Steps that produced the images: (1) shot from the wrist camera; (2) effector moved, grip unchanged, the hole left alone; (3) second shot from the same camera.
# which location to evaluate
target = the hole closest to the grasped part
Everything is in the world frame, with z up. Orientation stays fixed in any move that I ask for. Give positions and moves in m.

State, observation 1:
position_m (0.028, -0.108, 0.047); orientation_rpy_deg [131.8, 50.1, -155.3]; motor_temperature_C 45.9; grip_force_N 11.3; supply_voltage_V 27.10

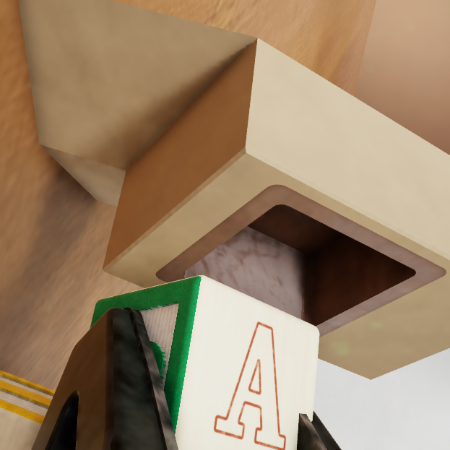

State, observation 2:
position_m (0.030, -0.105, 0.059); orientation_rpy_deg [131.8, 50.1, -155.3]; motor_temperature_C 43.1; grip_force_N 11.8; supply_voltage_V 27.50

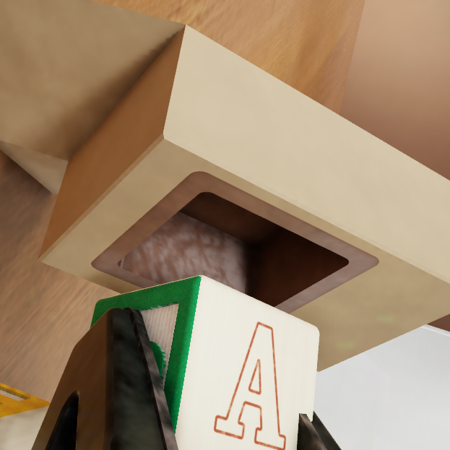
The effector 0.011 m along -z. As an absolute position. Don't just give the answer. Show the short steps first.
Now at (0.030, -0.105, 0.059)
Move by (0.000, 0.000, -0.011)
x: 0.030 + 0.000 = 0.030
y: -0.105 + 0.000 = -0.105
z: 0.059 - 0.011 = 0.048
Answer: (0.030, -0.105, 0.048)
